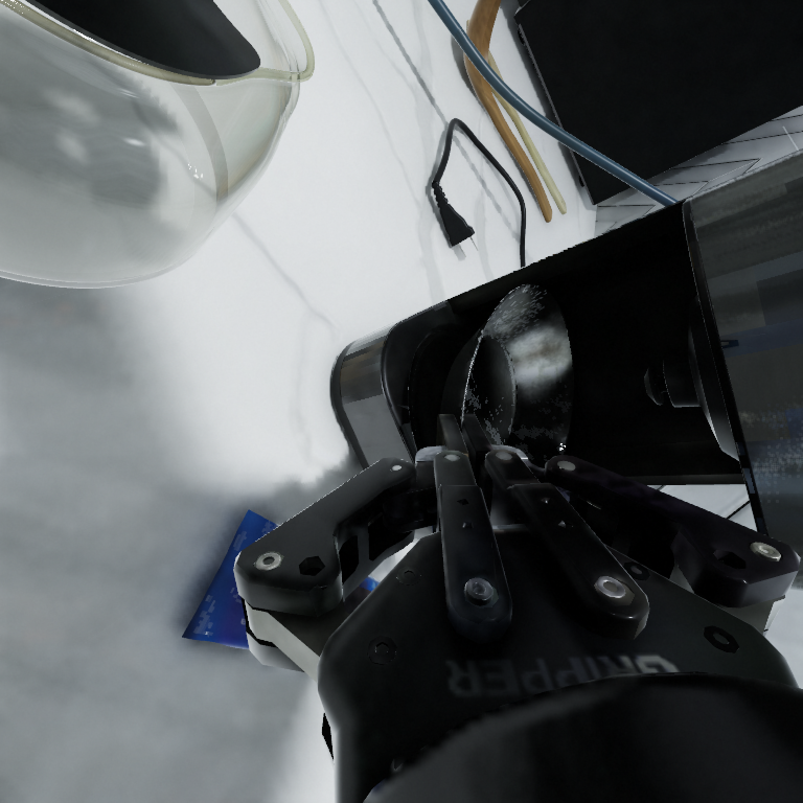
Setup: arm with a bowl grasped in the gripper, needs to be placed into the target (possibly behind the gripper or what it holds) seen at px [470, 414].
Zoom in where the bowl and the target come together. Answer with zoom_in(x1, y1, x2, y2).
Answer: zoom_in(310, 240, 650, 580)
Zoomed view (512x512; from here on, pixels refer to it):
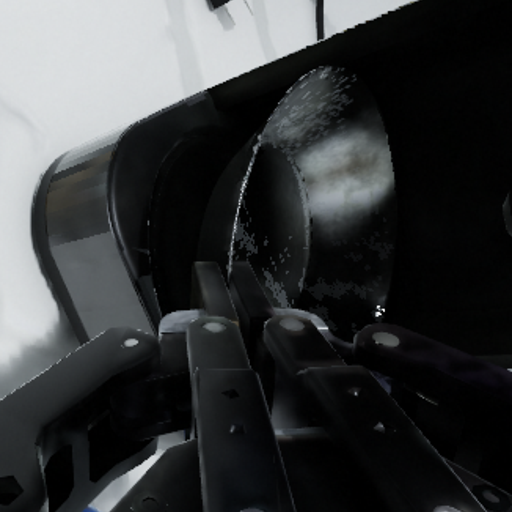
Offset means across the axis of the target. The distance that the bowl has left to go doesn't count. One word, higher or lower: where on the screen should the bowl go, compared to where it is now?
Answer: lower
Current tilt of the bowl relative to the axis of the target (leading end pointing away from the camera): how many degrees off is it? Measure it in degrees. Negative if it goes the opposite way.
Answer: 1
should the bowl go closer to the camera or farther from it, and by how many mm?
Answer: farther from the camera, 11 mm
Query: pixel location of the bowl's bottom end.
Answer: (260, 253)
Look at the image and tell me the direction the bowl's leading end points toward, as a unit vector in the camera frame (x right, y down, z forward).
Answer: [-0.73, -0.10, 0.68]
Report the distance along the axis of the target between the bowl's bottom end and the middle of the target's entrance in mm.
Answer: 16 mm
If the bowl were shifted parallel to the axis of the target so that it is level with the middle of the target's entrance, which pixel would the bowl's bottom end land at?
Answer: (226, 259)
